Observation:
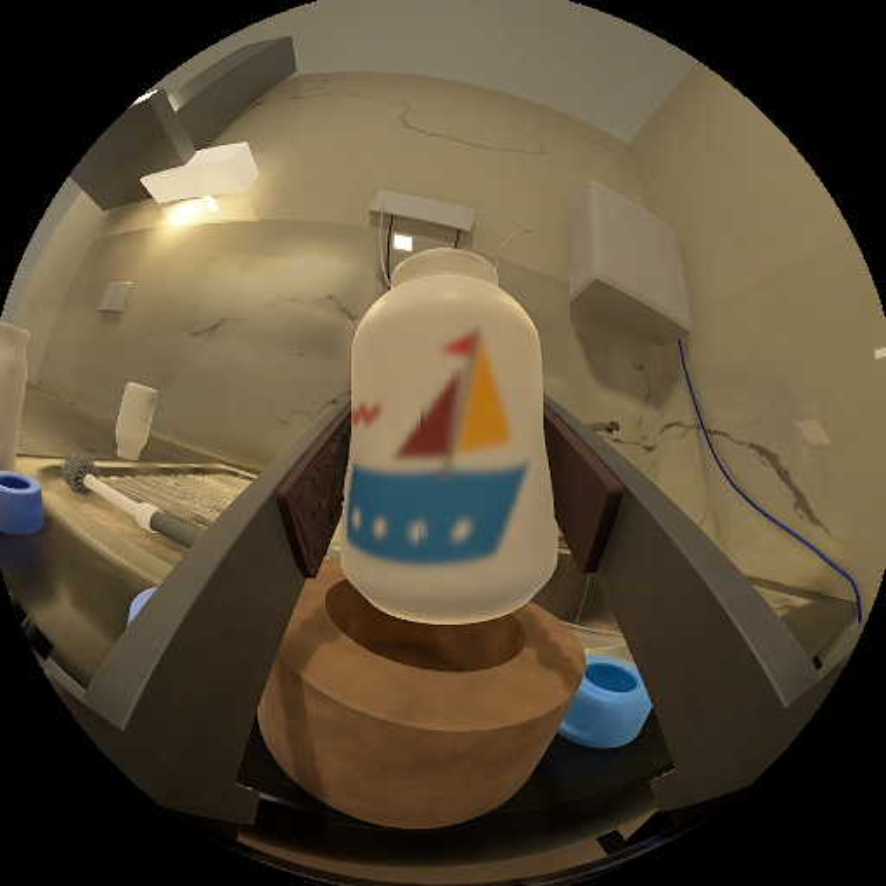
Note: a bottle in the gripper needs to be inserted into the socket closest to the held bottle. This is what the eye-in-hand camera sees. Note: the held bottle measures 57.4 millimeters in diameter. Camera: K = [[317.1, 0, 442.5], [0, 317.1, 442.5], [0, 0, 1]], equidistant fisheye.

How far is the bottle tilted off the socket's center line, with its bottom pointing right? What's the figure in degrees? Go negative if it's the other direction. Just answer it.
14
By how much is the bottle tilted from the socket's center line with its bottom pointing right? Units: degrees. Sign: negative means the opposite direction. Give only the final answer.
14
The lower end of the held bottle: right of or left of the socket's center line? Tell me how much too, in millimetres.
Right, 5 mm
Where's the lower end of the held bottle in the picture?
(450, 594)
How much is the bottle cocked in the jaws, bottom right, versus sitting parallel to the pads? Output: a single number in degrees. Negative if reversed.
0
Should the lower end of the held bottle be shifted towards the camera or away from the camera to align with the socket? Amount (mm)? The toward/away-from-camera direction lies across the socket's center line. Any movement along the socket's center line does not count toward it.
Away, 6 mm
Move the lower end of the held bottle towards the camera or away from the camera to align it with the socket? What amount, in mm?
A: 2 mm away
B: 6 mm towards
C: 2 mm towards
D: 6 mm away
D
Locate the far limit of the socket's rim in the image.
(436, 582)
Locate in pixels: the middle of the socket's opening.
(427, 613)
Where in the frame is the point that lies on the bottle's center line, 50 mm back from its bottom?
(447, 414)
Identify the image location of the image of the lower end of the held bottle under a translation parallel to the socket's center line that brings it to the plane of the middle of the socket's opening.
(442, 624)
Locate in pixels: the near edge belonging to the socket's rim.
(409, 666)
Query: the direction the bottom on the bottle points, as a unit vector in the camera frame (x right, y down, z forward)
[0.02, 0.99, -0.11]
